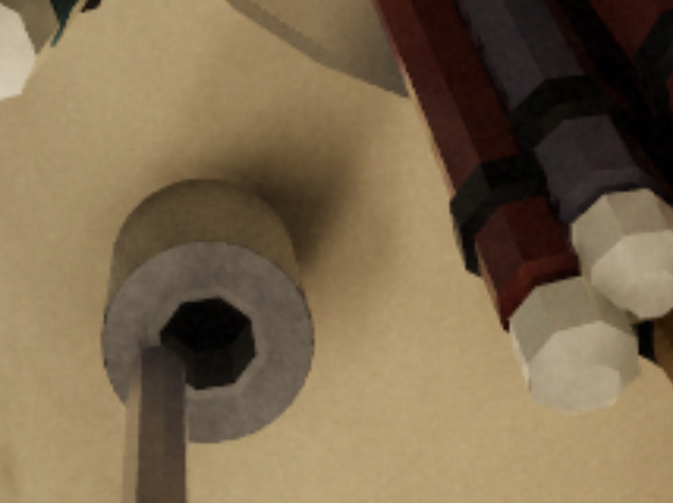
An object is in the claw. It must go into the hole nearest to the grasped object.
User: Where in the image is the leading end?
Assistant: [157, 370]
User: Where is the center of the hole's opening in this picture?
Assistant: [207, 343]
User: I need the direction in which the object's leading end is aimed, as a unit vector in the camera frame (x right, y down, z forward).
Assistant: [0.00, -0.23, 0.97]
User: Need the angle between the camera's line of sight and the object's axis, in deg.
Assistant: 16
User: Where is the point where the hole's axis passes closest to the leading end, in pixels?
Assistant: [208, 349]
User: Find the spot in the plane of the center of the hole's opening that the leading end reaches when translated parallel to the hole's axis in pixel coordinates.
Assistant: [157, 364]
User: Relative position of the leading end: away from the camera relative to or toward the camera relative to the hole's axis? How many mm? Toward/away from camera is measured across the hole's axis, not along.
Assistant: 3 mm away
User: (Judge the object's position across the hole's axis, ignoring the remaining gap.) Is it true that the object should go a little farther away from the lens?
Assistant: No
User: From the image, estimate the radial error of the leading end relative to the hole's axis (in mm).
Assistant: 7
